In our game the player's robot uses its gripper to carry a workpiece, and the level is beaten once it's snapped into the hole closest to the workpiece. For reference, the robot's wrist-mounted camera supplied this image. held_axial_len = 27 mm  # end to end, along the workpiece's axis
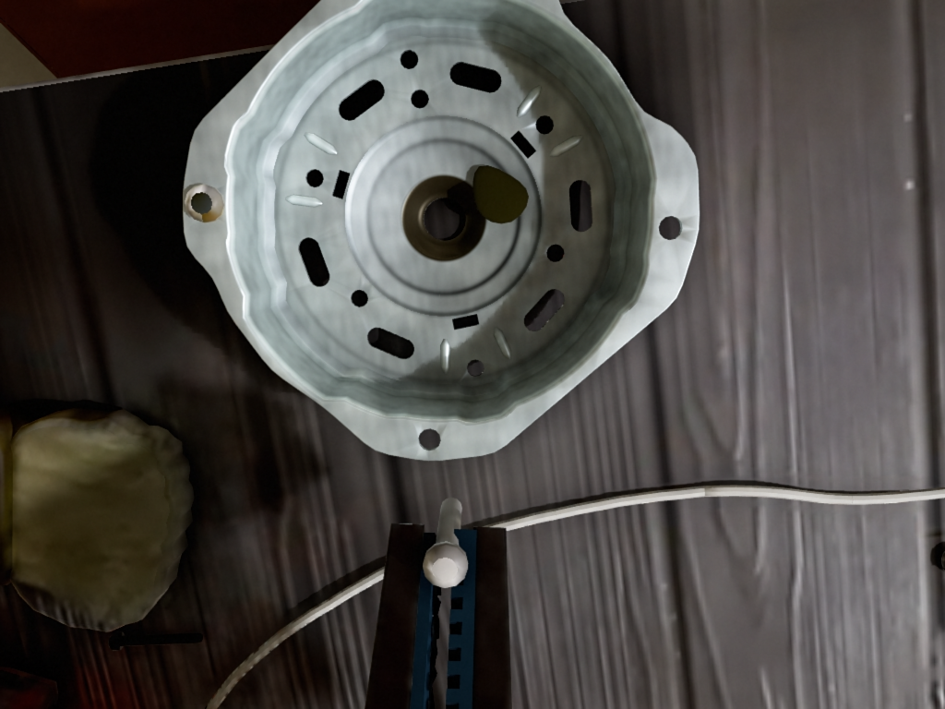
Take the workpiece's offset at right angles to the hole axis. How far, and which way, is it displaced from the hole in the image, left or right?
6.3 mm right
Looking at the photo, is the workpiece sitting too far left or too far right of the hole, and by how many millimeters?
Too far right, 6.3 mm
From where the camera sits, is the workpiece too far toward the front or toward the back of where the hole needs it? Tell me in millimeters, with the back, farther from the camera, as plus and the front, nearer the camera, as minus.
+10.4 mm
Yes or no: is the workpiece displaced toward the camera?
No
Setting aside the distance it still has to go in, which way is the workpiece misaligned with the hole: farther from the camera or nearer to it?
Farther
